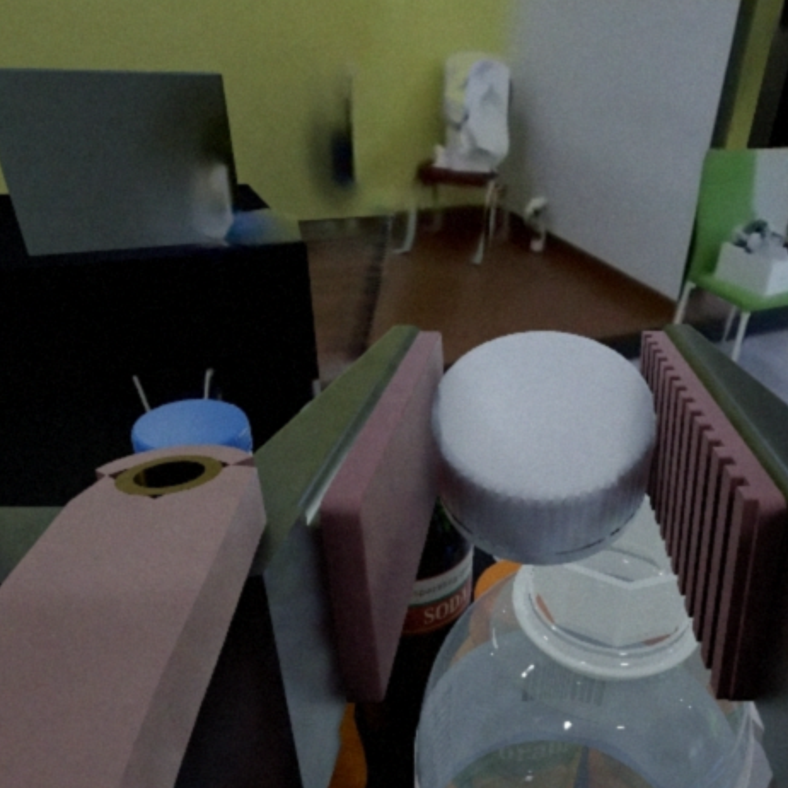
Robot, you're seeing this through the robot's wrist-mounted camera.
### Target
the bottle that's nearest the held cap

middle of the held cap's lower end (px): (541, 475)
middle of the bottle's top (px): (622, 532)
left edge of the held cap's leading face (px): (440, 462)
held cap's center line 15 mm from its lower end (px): (542, 405)
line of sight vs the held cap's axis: 37 degrees
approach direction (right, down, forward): [-0.08, 0.81, 0.59]
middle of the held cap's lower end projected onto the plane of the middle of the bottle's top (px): (536, 519)
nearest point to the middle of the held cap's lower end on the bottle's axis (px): (630, 489)
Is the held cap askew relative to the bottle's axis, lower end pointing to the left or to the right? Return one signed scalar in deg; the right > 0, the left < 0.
2
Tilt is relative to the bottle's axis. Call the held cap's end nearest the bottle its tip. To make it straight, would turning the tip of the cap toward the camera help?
Yes
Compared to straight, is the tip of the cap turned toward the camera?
No
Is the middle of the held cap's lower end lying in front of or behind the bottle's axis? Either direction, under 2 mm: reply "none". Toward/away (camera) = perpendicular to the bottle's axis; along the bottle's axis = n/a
none
